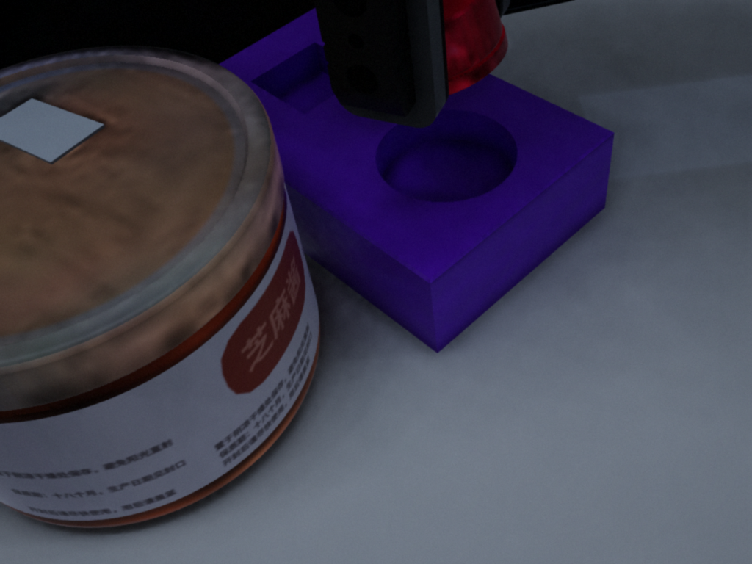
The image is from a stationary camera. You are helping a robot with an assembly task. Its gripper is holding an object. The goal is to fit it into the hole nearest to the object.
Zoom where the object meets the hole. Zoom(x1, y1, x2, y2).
zoom(270, 0, 580, 310)
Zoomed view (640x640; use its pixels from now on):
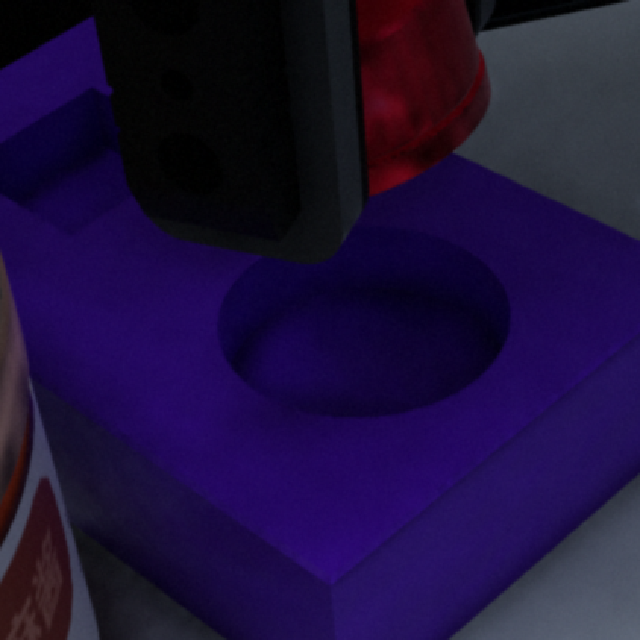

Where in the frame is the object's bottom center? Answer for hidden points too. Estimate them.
[347, 127]

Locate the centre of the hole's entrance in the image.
[362, 316]

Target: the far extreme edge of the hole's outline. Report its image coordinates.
[355, 225]

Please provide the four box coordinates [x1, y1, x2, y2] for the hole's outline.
[217, 227, 509, 417]

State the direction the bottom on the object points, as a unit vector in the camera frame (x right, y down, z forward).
[0.33, 0.69, 0.64]

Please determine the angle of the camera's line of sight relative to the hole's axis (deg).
49.9°

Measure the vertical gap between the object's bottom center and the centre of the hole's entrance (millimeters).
22.4 mm

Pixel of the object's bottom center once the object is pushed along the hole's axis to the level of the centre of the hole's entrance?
[359, 296]

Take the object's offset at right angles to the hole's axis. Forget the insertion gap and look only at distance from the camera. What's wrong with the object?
Too far from the camera.

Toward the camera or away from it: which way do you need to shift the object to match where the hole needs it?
Toward

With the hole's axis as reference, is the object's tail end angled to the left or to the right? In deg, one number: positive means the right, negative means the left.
-12.7

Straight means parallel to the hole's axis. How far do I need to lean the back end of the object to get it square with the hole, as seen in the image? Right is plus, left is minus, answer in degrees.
12.7°

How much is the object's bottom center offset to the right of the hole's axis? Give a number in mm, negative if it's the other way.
-0.1

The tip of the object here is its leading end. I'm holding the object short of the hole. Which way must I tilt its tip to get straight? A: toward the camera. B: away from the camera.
B

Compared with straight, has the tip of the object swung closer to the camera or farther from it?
closer
